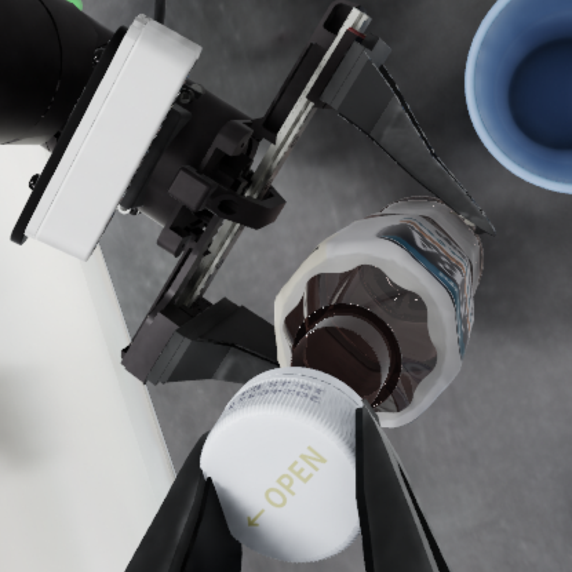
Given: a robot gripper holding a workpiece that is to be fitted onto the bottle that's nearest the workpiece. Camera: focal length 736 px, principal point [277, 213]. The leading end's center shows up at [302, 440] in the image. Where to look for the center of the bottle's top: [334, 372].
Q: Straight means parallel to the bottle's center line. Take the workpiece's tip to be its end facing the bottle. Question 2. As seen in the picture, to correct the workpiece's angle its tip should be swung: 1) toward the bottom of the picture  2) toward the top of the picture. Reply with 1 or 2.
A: 1
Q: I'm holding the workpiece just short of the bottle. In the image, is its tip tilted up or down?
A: Up
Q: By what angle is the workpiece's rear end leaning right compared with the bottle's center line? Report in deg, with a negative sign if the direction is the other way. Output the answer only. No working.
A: 1.4
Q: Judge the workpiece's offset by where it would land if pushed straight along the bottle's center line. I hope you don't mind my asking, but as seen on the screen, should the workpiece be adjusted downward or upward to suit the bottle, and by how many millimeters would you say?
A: Downward, 5 mm
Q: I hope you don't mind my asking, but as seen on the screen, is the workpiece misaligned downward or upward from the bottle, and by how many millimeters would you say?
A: Upward, 5 mm
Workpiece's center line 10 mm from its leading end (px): [288, 471]
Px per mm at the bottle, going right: 3.8
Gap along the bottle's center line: 55 mm
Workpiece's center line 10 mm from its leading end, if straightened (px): [287, 462]
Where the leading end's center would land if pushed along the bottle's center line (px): [358, 357]
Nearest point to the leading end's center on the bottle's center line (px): [270, 460]
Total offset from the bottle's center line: 8 mm
